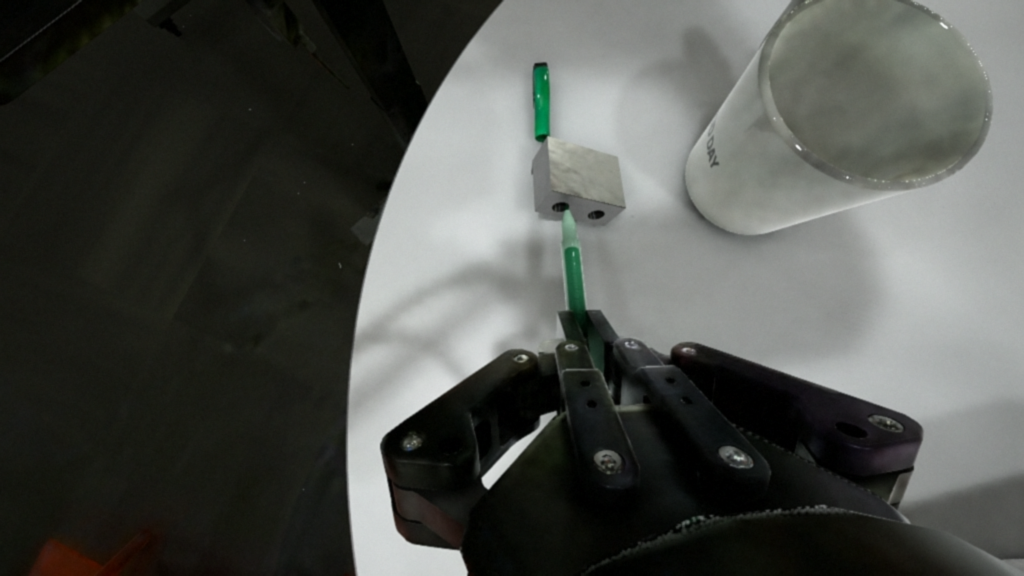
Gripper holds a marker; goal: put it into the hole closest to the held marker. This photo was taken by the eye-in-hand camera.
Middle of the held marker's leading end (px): x=566, y=203
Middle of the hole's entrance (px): x=560, y=207
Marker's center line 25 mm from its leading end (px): x=570, y=242
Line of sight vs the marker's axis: 56°
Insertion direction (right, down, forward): [-0.02, -0.93, 0.36]
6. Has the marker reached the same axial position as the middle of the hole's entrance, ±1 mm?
Yes
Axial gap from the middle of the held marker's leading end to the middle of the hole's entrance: 0.1 mm
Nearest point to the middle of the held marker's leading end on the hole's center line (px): x=560, y=207
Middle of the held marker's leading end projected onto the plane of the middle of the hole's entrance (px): x=566, y=203
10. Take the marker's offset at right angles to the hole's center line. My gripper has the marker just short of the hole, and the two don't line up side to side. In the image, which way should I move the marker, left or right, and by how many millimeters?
Left, 3.4 mm
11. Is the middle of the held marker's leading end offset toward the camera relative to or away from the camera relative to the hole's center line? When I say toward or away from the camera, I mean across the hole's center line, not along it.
Toward
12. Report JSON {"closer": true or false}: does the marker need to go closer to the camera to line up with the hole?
{"closer": false}
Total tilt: 1°
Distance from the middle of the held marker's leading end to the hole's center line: 4.5 mm
